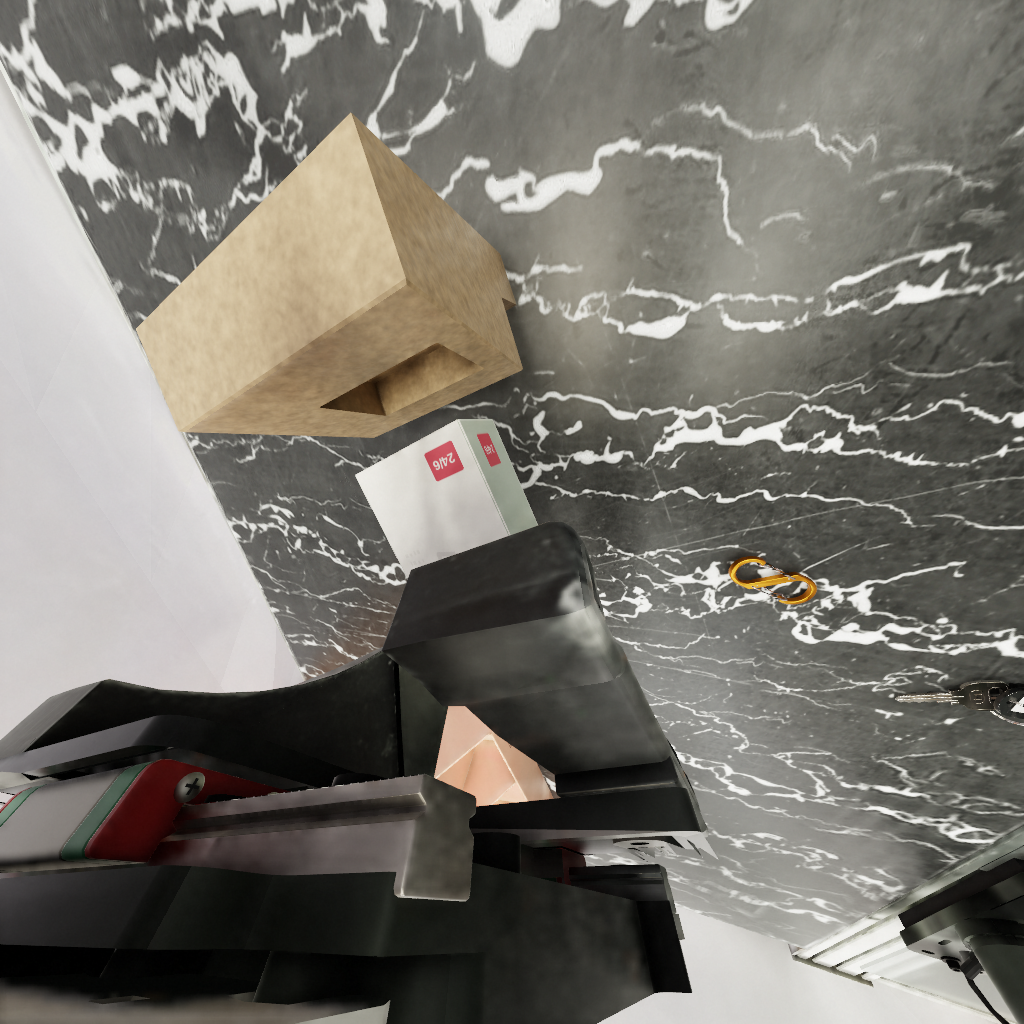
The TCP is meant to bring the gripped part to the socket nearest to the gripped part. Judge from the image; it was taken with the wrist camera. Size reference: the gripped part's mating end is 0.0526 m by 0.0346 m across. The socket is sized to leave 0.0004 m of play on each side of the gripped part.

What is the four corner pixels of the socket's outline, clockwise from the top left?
[318, 407], [437, 342], [484, 368], [386, 415]
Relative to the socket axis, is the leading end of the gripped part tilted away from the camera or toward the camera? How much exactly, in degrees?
Toward, 1°
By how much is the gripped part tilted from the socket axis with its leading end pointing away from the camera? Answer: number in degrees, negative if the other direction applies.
-1
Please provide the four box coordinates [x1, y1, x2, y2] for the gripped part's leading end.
[353, 418, 492, 475]
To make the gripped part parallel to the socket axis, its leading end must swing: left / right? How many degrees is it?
Right, 7°
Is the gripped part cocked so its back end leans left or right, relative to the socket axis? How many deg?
Right, 7°
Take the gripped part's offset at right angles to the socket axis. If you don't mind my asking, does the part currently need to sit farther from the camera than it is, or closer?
closer
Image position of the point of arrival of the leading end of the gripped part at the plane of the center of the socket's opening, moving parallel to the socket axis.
[409, 396]
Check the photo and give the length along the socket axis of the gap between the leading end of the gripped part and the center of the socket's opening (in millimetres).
21.4 mm
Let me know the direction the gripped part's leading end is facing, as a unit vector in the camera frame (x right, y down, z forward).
[-0.40, -0.90, -0.14]
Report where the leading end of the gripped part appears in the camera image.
[426, 445]
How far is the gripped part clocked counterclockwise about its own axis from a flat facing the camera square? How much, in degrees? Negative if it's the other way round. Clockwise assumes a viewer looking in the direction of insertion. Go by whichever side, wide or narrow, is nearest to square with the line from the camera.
31
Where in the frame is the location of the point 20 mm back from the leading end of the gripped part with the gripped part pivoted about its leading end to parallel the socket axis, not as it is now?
[441, 490]
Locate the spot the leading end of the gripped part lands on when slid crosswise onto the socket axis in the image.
[424, 440]
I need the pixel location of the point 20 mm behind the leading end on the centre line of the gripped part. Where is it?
[446, 488]
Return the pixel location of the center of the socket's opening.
[406, 386]
